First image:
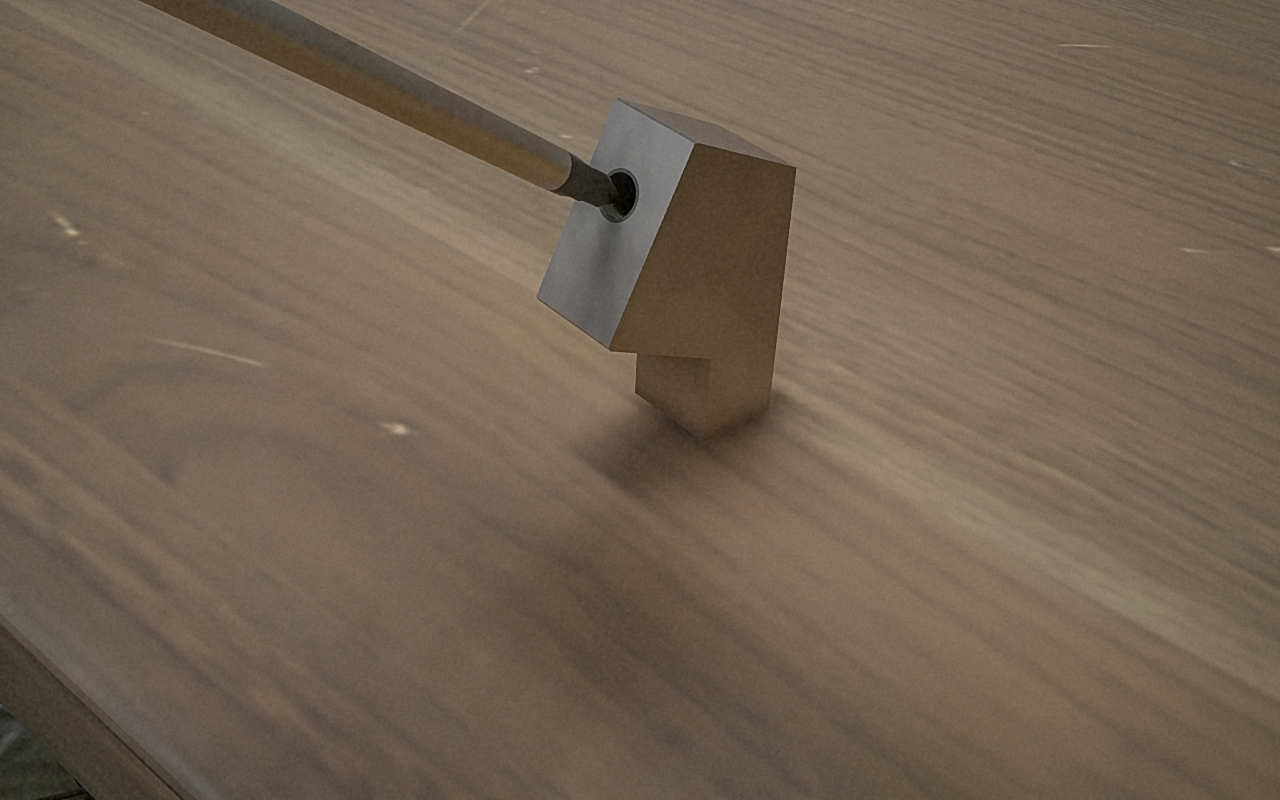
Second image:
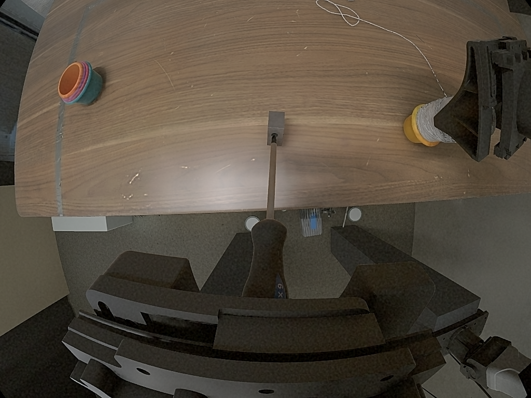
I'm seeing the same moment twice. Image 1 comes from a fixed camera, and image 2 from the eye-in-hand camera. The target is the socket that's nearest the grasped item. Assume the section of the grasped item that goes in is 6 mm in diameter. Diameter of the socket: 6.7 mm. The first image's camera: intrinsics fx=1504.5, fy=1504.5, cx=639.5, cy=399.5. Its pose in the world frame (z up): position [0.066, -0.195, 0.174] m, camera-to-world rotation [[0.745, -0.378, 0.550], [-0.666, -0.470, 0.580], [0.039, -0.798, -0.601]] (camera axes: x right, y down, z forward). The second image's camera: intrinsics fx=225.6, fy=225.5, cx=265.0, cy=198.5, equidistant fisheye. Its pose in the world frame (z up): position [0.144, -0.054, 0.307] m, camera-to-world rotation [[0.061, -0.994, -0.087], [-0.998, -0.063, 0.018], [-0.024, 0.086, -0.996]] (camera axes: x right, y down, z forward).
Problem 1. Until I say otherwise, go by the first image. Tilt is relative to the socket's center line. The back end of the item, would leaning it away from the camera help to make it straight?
Yes
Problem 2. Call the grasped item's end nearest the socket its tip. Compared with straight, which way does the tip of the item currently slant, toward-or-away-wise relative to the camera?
Away from the camera
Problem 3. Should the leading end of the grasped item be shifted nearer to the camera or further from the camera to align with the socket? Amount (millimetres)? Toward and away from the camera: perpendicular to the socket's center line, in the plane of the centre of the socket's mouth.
0.4 mm nearer
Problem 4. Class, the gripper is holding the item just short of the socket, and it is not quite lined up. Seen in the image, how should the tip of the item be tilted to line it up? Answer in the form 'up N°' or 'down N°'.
up 9°
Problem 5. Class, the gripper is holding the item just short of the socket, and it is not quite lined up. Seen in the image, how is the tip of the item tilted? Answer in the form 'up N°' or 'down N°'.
down 9°
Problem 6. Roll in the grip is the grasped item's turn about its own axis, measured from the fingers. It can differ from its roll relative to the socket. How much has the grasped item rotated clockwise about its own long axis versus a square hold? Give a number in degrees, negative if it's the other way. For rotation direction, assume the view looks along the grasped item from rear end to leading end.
-10
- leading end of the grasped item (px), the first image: (614, 198)
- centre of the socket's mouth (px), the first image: (618, 195)
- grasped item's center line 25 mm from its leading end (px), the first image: (500, 143)
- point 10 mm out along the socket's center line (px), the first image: (569, 186)
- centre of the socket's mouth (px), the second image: (274, 135)
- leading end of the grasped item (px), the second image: (274, 135)
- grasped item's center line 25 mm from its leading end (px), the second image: (273, 152)
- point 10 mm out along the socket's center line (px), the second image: (274, 142)
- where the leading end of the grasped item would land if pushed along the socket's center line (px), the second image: (274, 135)
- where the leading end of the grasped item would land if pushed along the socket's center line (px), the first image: (615, 198)
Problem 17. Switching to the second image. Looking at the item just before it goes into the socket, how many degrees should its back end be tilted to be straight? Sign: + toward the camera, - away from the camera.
-10°
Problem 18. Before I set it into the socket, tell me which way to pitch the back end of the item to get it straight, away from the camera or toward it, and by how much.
Away from the camera by 10°
